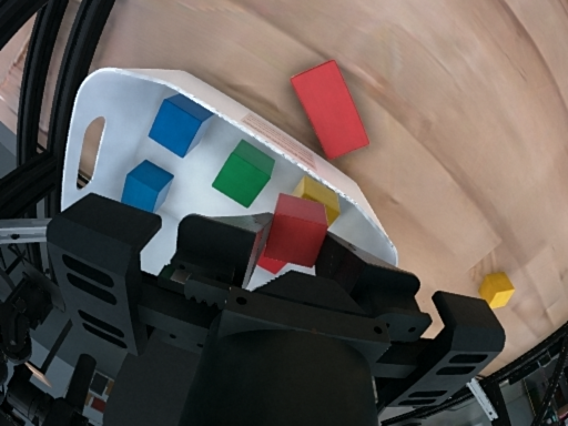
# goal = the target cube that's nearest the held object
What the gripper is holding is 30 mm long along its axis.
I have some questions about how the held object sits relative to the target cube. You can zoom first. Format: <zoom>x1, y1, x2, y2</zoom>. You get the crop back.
<zoom>210, 130, 380, 300</zoom>
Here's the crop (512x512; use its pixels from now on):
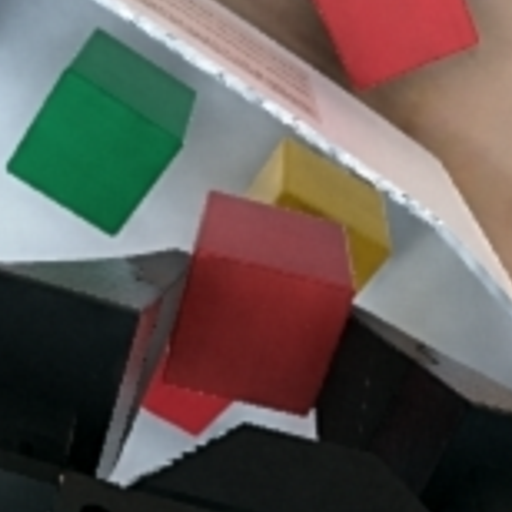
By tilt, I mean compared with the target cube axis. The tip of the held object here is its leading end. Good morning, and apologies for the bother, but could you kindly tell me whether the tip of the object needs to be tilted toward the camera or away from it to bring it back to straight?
Toward
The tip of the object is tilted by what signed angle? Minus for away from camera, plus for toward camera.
-7°
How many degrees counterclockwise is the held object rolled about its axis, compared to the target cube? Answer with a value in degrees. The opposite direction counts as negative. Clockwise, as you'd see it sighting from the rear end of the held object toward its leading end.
16
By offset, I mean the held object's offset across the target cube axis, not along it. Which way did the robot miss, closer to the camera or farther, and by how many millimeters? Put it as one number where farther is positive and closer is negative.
-6.6 mm
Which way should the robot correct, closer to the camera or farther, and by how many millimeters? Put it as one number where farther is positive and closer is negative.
+6.6 mm
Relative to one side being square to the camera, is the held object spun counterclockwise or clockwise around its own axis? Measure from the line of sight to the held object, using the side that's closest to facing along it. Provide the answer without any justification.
clockwise
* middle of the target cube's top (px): (303, 270)
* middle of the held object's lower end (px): (259, 266)
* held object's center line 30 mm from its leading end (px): (255, 340)
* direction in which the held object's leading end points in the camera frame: [0.06, -0.44, 0.90]
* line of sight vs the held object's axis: 27°
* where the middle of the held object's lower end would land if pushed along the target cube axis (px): (261, 244)
